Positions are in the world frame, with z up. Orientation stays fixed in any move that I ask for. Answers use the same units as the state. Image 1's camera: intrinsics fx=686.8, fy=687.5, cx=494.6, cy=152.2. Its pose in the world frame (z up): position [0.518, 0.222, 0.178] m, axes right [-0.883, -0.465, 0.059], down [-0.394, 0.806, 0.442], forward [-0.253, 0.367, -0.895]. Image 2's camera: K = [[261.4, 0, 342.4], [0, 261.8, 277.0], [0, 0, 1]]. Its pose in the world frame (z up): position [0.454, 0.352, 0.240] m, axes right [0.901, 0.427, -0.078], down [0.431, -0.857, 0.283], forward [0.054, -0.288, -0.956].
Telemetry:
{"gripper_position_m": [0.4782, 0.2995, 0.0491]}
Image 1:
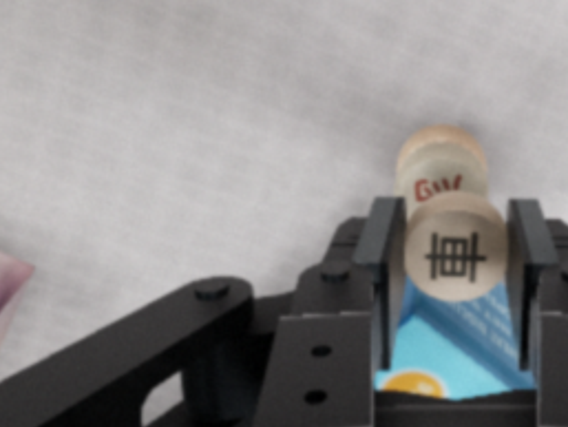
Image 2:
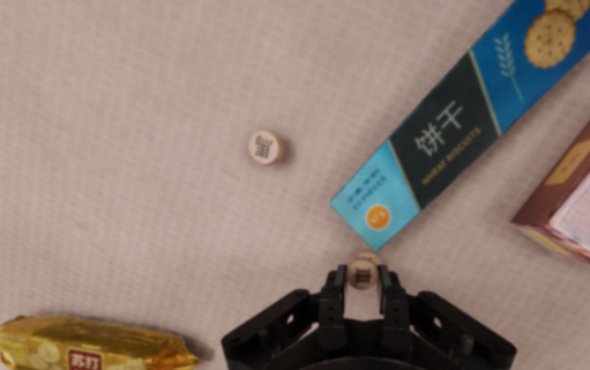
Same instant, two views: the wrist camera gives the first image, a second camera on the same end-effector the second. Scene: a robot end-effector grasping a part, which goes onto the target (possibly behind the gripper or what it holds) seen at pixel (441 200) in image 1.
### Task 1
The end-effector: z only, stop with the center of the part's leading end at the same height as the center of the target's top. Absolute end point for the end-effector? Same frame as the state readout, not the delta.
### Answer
[0.4782, 0.2995, 0.0325]
